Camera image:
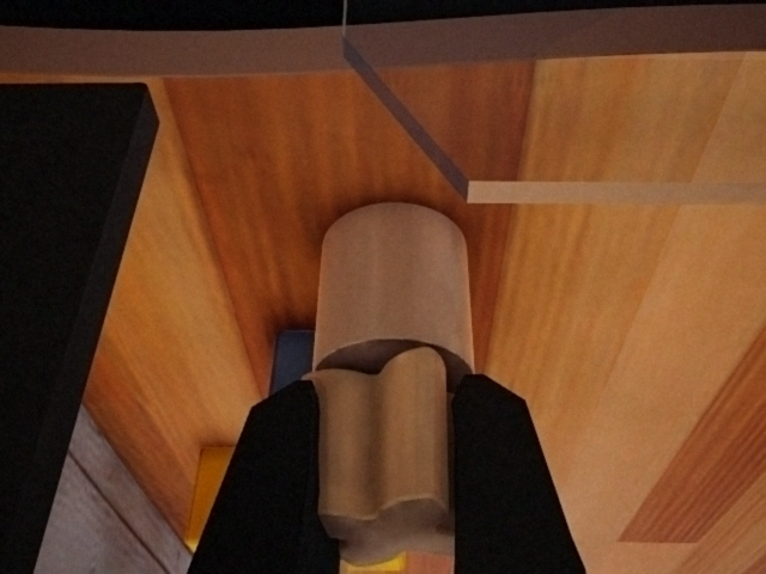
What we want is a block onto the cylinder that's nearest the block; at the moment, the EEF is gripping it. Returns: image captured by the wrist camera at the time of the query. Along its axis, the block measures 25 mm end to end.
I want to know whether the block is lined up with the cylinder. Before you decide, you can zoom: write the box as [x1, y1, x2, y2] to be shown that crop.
[230, 284, 520, 574]
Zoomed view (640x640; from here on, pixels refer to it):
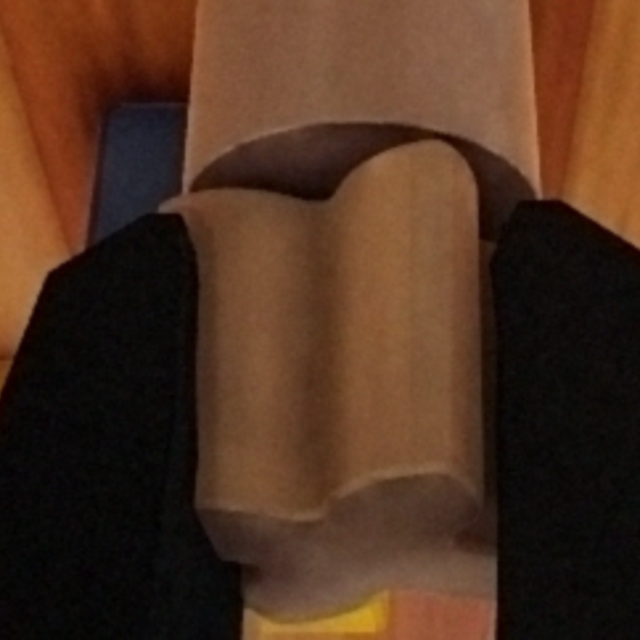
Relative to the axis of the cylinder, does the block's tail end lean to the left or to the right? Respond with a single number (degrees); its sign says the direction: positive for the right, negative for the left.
-1
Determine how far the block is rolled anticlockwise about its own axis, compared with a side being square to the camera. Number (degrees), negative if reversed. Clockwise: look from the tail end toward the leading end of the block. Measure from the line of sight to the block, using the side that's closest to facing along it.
+25
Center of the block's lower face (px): x=360, y=243
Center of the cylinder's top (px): x=361, y=220
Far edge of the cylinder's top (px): x=360, y=301
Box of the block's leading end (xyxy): [147, 130, 559, 335]
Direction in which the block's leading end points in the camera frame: [0.03, -0.79, 0.61]
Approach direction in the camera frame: [0.02, -0.80, 0.59]
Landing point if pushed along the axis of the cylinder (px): x=360, y=215
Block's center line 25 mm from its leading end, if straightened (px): x=356, y=558
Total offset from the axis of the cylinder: 0.8 mm
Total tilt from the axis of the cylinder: 1°
